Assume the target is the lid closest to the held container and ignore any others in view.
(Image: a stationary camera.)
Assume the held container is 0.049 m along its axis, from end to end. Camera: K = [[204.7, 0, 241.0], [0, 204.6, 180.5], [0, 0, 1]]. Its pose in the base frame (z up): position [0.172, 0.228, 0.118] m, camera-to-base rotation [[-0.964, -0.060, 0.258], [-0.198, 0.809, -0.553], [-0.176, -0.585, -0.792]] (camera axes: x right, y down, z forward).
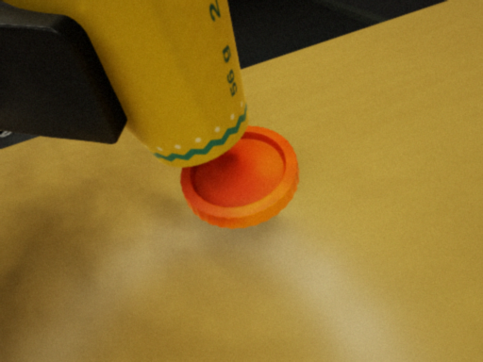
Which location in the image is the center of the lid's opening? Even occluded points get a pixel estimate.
(236, 164)
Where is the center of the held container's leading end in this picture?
(200, 129)
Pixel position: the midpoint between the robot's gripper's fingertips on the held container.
(152, 38)
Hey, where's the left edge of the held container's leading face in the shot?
(154, 149)
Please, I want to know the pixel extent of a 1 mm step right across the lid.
2.5
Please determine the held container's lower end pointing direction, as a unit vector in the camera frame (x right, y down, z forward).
[0.27, 0.60, 0.75]
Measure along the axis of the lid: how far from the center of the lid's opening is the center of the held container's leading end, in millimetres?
19 mm
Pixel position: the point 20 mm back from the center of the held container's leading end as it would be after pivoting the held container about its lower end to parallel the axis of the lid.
(175, 70)
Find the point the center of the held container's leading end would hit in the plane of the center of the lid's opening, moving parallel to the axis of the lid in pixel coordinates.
(215, 165)
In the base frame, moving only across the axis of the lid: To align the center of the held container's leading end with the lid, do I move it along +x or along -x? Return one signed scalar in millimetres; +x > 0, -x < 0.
-9
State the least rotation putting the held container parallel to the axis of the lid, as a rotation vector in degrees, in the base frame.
[-1, -6, 0]
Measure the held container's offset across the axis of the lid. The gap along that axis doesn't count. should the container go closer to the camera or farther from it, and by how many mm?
closer to the camera, 3 mm
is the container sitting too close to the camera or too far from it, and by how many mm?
too far from the camera, 3 mm
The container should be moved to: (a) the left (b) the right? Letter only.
b
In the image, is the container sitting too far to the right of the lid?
No
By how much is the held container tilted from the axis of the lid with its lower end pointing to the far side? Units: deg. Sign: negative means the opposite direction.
-3.6
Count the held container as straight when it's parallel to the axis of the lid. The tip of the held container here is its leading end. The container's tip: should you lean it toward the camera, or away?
away
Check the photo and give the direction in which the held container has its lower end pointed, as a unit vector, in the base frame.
[-0.10, 0.02, -0.99]
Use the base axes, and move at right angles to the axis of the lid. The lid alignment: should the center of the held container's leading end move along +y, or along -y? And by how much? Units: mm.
-y, 1 mm
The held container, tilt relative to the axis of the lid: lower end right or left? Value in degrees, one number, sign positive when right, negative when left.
+4.5
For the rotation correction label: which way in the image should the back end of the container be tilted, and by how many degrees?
Right, 4.5°
